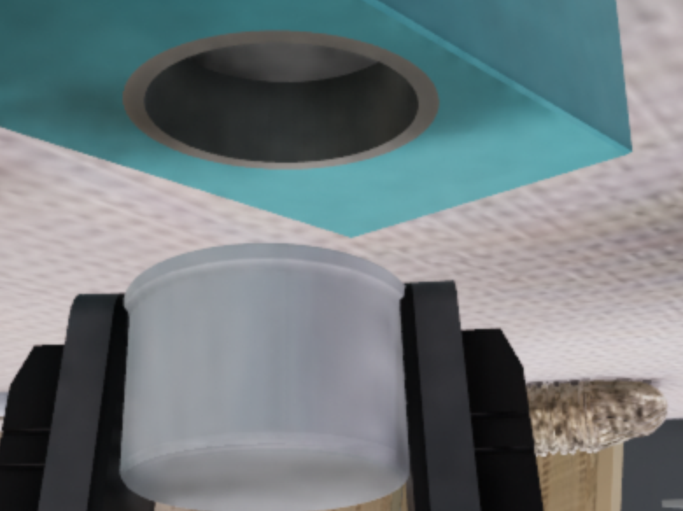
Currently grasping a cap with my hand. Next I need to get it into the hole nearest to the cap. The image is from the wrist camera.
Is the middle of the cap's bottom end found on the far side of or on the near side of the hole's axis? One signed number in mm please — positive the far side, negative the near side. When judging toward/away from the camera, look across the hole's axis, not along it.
0

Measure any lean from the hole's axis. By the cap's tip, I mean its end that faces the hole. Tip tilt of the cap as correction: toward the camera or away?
As correction, the tip should be tilted 10° toward the camera.

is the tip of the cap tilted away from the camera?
yes

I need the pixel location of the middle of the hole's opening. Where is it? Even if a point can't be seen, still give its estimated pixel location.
(282, 110)

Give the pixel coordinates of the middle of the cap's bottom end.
(269, 306)

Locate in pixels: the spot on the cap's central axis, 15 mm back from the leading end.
(268, 427)

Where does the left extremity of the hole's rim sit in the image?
(145, 108)

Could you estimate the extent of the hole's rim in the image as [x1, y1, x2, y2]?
[144, 42, 418, 162]

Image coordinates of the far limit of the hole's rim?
(282, 162)

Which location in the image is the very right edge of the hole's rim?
(417, 112)

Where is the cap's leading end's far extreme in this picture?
(270, 357)

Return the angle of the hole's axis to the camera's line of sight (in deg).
65°

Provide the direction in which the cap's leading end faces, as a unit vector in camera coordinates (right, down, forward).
[-0.03, -0.90, 0.44]

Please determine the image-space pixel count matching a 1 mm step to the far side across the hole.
3.4

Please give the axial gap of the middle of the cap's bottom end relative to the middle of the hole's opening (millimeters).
26 mm

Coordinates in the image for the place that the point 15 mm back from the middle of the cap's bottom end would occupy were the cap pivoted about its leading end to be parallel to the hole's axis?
(269, 432)

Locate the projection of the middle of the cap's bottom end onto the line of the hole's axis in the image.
(283, 307)

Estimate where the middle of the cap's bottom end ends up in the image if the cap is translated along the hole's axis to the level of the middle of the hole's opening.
(270, 109)
